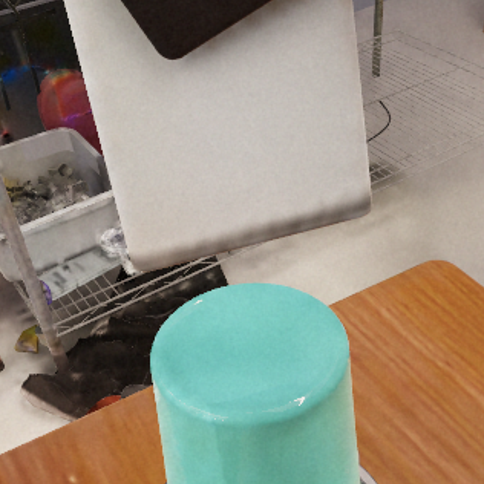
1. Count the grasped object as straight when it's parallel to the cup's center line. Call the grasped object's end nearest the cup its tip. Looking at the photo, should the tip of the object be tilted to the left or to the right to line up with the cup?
To the left.
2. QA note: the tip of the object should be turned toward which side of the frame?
Left
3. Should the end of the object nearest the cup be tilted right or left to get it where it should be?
left
